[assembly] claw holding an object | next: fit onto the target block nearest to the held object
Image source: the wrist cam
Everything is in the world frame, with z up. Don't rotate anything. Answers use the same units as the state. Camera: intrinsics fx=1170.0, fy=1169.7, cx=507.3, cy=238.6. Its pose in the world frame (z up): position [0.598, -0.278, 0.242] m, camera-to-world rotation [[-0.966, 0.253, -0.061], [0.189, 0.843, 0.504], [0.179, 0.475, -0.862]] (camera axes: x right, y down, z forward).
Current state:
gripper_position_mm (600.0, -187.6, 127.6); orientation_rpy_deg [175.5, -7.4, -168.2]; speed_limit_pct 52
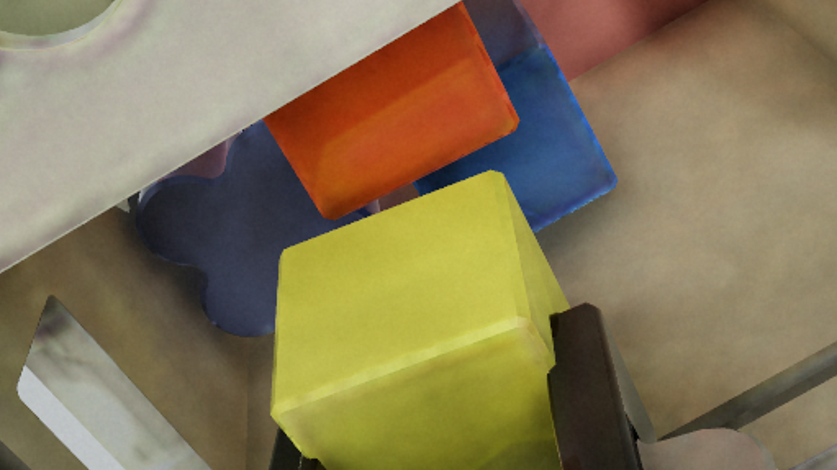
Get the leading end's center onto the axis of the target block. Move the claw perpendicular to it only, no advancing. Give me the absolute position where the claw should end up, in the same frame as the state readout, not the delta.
(584.3, -184.8, 127.6)

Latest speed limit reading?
52%

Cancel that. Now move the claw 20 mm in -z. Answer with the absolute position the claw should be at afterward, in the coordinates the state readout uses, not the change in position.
(600.0, -187.6, 107.6)
